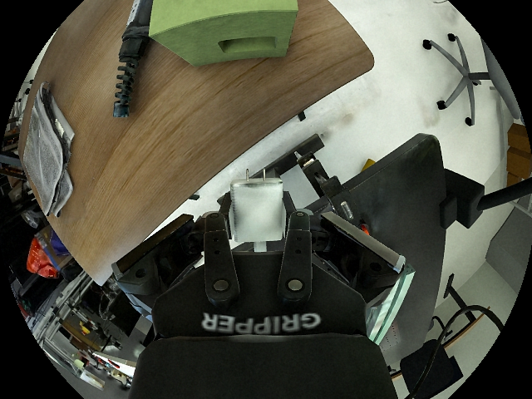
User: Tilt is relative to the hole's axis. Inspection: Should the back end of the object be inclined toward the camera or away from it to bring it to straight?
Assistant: The back end should be inclined 6° away from the camera.

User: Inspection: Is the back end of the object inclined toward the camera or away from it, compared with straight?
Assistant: The back end is inclined 6° toward the camera.

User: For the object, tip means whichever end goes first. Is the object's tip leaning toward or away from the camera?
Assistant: It's leaning away from the camera.

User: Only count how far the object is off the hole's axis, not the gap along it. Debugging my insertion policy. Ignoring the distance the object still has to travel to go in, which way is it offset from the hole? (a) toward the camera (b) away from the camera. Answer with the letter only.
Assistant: a

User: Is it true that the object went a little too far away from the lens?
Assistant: No

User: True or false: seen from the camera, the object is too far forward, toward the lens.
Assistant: True

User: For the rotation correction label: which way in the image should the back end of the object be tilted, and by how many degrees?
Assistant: Right, 2°
